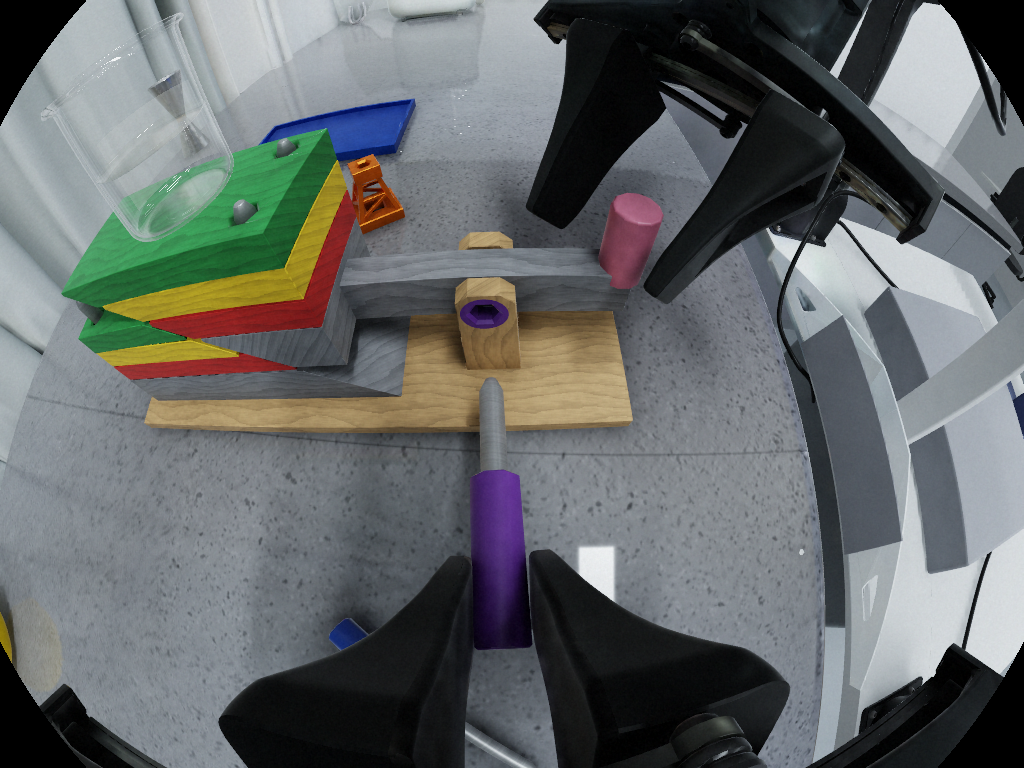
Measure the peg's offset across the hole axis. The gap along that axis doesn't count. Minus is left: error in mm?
2.2 mm
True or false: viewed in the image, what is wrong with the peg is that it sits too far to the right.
True
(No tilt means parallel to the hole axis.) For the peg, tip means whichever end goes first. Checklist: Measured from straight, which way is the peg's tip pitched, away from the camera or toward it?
The tip is pitched 11.0° away from the camera.
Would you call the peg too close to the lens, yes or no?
No
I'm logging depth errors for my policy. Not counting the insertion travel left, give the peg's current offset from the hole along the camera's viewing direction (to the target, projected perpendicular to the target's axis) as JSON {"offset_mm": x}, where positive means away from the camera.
{"offset_mm": 8.1}
